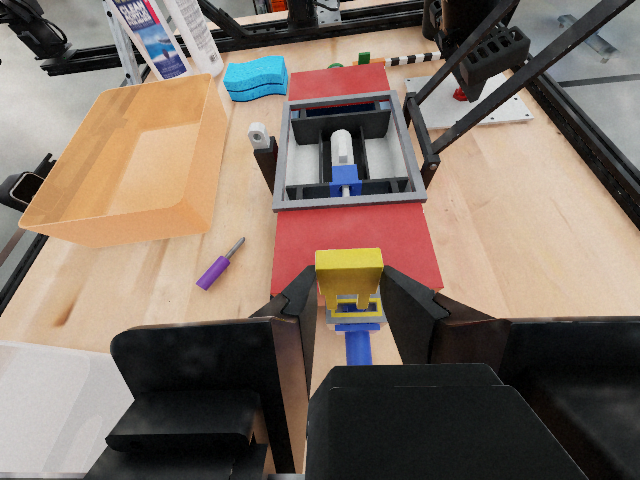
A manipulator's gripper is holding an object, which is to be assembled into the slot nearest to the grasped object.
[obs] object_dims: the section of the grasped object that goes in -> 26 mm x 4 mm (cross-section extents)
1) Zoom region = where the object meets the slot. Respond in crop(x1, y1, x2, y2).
crop(300, 230, 410, 340)
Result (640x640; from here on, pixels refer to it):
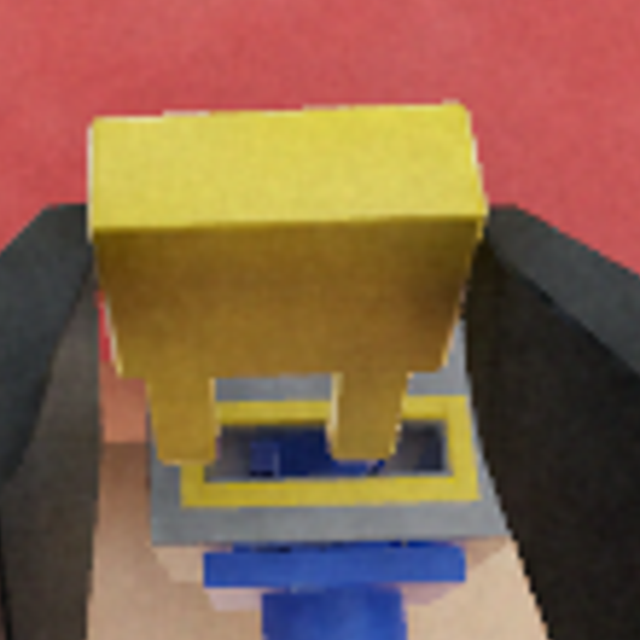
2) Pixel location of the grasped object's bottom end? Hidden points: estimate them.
[273, 456]
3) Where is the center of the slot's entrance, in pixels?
[325, 451]
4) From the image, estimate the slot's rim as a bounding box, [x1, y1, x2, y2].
[203, 418, 452, 483]
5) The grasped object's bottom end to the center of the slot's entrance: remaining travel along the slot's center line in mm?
Hard to tell from nearly end-on: about 0 to 14 mm. A side view would settle it.
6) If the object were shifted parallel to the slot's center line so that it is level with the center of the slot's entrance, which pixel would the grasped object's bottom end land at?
[272, 463]
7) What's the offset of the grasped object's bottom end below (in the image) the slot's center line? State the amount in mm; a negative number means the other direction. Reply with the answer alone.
1
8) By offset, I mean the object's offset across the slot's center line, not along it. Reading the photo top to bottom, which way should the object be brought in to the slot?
Toward the top
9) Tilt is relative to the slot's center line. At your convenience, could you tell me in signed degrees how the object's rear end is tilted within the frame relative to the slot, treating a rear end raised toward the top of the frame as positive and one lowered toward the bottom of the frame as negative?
+11°
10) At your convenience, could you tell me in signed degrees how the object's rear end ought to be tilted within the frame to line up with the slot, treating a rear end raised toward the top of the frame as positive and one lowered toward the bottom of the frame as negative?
-11°
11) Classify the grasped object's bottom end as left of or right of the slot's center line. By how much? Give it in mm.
left, 6 mm
